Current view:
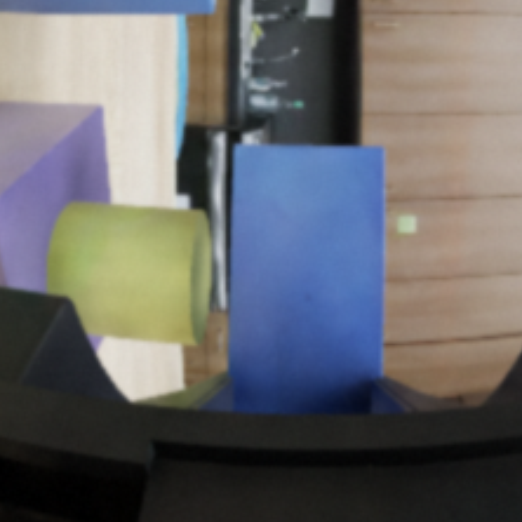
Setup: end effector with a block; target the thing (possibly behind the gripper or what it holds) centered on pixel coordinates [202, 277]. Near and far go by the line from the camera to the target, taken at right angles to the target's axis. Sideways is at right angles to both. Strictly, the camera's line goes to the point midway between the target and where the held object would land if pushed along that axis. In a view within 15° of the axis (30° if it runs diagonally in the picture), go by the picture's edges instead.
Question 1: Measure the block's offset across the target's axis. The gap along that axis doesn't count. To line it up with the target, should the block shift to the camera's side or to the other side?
the camera's side
